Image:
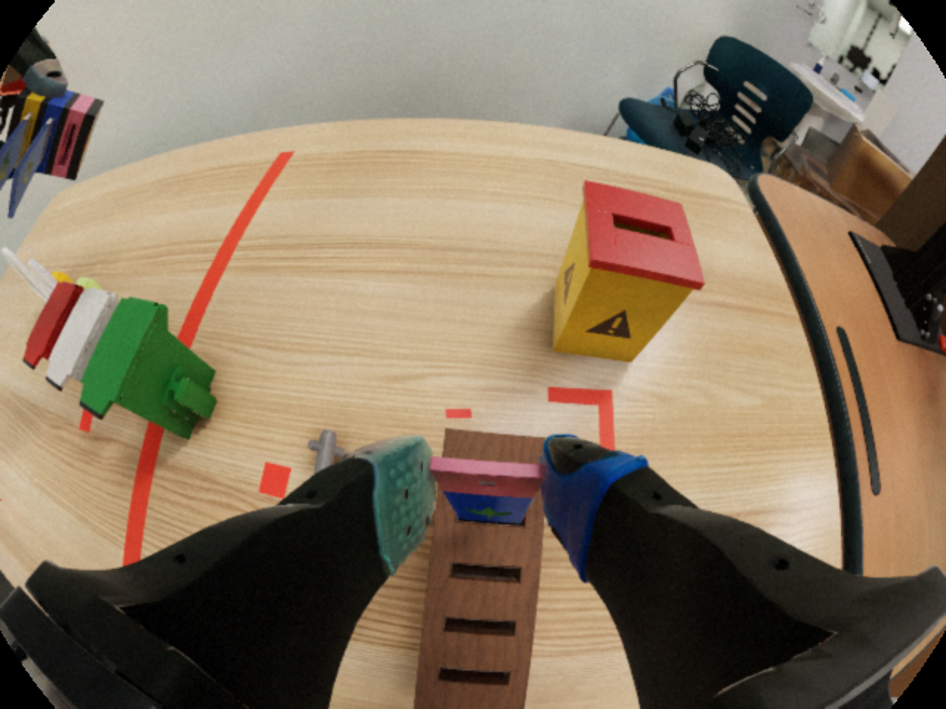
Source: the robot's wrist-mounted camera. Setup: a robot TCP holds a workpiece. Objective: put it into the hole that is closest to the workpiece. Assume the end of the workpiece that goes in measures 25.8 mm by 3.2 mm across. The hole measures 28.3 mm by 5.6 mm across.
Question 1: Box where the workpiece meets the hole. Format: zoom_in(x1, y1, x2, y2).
zoom_in(410, 450, 560, 600)
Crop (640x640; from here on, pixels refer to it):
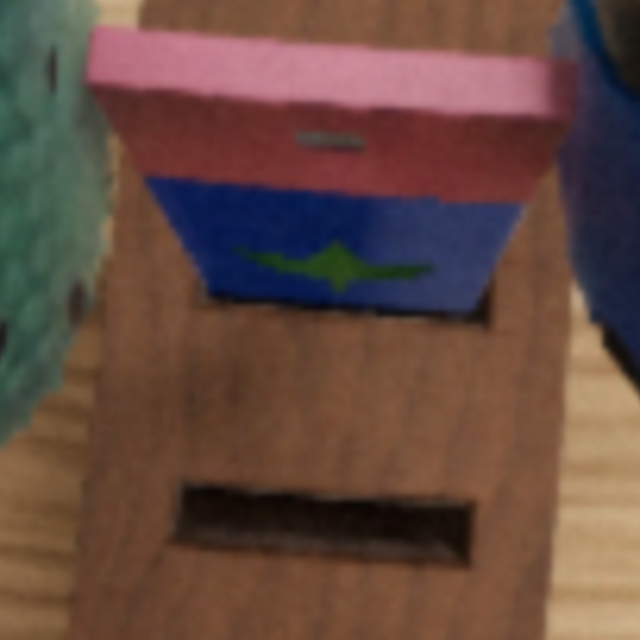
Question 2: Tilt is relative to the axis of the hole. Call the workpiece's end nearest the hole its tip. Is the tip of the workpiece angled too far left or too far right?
Too far right
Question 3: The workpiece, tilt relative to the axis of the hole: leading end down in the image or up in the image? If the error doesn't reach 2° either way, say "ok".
Down
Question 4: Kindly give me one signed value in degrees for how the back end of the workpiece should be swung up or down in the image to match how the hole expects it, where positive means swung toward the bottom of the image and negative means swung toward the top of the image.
+6.9°
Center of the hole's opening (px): (343, 286)
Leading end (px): (341, 288)
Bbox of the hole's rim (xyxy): [192, 239, 492, 328]
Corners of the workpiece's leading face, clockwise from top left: (210, 260), (475, 281), (473, 313), (207, 292)
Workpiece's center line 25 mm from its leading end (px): (339, 244)
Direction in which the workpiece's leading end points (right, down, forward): [0.05, 0.55, 0.83]
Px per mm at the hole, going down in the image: 10.0
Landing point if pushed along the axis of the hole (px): (340, 288)
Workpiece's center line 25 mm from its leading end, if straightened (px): (363, 279)
